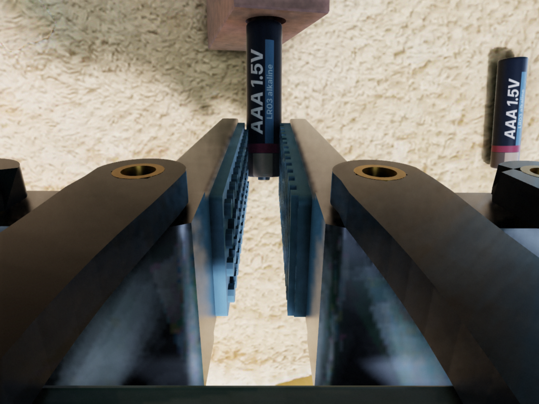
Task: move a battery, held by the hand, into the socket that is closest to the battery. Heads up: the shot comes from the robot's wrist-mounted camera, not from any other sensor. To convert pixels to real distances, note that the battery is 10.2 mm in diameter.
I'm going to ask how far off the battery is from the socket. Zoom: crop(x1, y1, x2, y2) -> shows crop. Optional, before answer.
crop(190, 0, 370, 180)
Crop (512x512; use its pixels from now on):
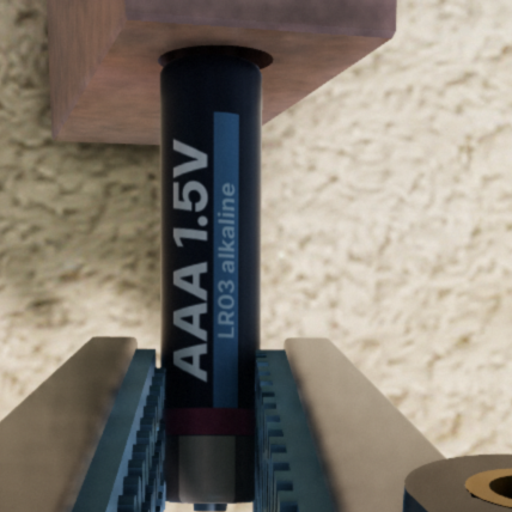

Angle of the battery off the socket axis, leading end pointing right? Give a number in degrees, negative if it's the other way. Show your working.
Leading end at (211,68)
30 mm back along its center line: (210,371)
If it were straight, that would be at (214,372)
The difference has a component of 4.0 px left
At about 9.57 px/mm, that's 4.0 / 9.57 = 0.4 mm
Its rear end leans asin(0.4 / 30) = 1° that way, so its leading end points right
Answer: +1

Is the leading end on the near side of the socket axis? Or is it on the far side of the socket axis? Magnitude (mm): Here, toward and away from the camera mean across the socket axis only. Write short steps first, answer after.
Leading end at (211,68), socket at (215,60)
Gap along the axis ≈ 0.8 mm
Pushed straight in, it lands at (210,60)
Its miss has a component of 0.4 px to the near side
Scale that way ≈ 2.62 px/mm
Offset = 0.4 / 2.62 = 0.2 mm
Answer: near side, 0.2 mm

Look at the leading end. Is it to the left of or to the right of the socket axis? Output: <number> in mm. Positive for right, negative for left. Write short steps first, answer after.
Leading end at (211,68), socket at (215,60)
Gap along the axis ≈ 0.8 mm
Pushed straight in, it lands at (210,60)
Its miss has a component of 4.7 px left
Scale that way ≈ 9.98 px/mm
Offset = 4.7 / 9.98 = 0.5 mm
Answer: -0.5

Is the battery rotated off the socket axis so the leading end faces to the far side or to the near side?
far side

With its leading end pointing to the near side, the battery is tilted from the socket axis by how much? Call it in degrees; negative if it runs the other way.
-6

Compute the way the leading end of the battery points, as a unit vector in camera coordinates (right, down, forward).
[0.00, -1.00, -0.10]
